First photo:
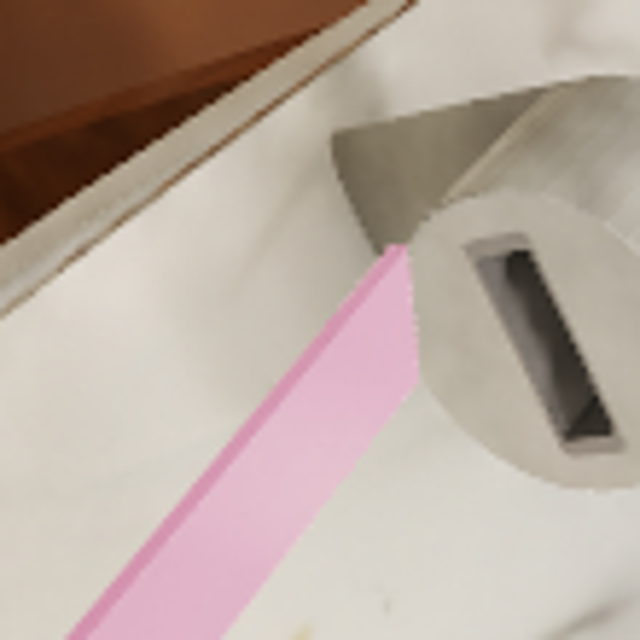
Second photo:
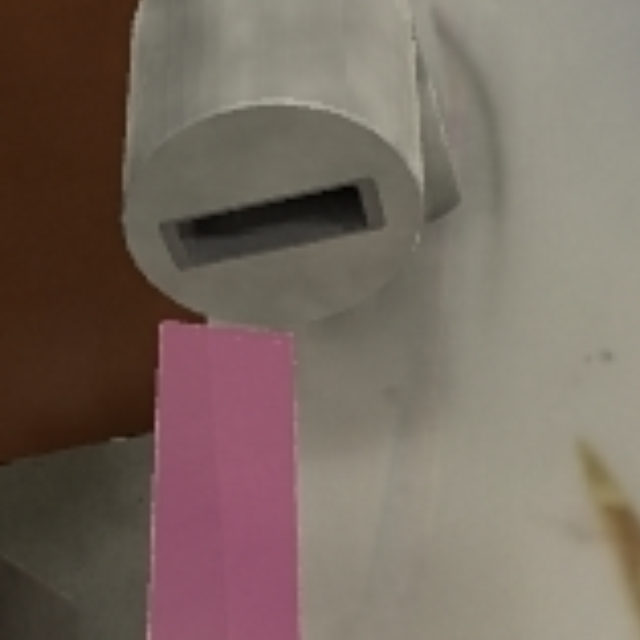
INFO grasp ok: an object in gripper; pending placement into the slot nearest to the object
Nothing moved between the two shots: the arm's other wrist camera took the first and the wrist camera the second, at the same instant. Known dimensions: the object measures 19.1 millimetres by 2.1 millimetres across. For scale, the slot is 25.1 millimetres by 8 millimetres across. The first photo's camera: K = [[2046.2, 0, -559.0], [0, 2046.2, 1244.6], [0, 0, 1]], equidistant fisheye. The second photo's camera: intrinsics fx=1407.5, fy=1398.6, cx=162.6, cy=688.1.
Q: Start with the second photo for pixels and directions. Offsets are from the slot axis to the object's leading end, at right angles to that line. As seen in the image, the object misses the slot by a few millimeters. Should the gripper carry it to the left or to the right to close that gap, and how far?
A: To the right, 6.1 mm
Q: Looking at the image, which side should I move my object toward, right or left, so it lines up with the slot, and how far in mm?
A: Right, 6.1 mm
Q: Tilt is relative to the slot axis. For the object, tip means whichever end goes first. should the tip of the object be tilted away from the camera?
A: no
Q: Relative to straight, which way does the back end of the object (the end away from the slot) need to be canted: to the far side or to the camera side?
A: Far side
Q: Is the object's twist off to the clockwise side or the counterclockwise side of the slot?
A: clockwise
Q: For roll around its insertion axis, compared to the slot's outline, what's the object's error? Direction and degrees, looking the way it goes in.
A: Clockwise 26°
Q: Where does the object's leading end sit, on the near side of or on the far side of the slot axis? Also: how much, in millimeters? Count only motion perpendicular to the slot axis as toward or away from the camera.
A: 15.0 mm to the far side
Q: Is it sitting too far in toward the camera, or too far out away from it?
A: Too far out away from it
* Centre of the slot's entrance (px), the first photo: (546, 347)
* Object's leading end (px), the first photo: (407, 311)
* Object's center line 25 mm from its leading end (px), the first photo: (322, 419)
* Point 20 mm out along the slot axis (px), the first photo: (477, 431)
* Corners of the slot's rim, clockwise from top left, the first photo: (473, 259), (528, 248), (616, 435), (562, 441)
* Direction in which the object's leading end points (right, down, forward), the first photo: [0.64, -0.73, 0.23]
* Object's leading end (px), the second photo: (226, 330)
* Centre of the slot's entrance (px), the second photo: (271, 225)
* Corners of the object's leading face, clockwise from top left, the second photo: (161, 317), (294, 333), (290, 343), (159, 327)
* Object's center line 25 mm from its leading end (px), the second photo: (225, 466)
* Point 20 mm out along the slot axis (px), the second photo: (271, 340)
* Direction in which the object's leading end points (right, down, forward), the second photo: [0.03, -0.86, 0.50]
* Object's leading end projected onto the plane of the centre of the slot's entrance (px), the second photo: (227, 302)
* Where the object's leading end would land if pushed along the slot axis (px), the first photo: (426, 291)
